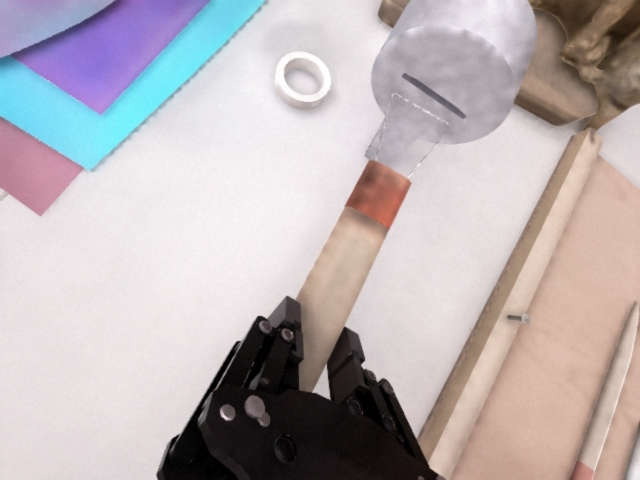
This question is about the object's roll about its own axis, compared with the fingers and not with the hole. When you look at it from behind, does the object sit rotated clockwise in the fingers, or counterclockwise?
counterclockwise
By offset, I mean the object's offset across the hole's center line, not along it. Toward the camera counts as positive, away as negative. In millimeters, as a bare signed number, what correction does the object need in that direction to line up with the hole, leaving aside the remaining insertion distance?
9.4
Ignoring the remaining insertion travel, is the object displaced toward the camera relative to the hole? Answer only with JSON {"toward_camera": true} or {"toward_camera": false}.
{"toward_camera": false}
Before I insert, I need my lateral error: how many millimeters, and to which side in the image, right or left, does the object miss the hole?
3.3 mm, left
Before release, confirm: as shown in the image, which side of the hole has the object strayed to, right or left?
Left
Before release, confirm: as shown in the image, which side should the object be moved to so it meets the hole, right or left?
Right
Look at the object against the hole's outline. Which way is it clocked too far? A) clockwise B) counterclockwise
B
